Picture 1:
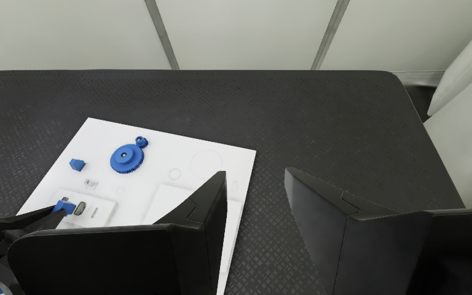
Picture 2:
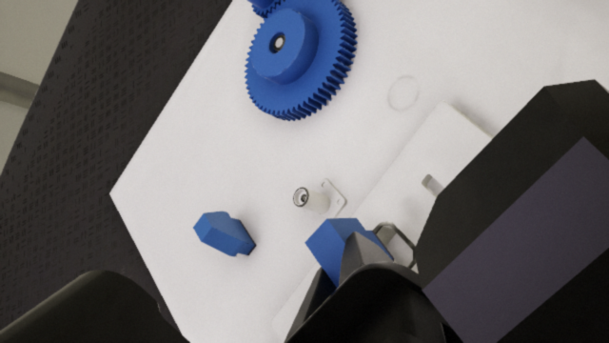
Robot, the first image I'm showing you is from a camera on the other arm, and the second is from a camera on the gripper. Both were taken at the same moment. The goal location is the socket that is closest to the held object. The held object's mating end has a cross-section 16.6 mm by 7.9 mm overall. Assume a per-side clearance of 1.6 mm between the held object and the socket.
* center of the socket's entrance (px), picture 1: (80, 208)
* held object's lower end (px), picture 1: (72, 209)
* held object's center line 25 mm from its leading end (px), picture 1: (58, 207)
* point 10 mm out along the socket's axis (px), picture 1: (76, 207)
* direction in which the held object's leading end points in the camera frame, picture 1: [0.19, 0.35, 0.92]
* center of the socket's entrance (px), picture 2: (391, 249)
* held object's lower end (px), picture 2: (376, 251)
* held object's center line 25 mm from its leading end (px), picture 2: (335, 255)
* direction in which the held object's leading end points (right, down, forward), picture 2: [0.60, 0.04, 0.80]
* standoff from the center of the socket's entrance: 15.9 mm
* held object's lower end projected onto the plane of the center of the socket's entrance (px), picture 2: (400, 258)
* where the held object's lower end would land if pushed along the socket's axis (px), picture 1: (78, 211)
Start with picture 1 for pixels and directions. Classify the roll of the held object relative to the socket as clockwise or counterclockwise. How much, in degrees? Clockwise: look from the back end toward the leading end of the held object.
clockwise, 10°
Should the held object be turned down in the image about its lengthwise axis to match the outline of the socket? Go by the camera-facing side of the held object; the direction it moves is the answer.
no
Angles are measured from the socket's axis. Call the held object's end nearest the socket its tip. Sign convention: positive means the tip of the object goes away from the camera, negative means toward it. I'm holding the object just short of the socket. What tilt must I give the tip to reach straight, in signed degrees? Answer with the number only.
6
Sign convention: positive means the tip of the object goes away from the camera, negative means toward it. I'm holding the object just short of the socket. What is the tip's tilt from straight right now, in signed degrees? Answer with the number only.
-6
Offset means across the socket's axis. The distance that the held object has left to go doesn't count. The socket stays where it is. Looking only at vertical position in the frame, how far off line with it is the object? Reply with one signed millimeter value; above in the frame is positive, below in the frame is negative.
-5.5 mm
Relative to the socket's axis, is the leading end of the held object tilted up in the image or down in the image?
up
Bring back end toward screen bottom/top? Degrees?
Toward screen top, 12°
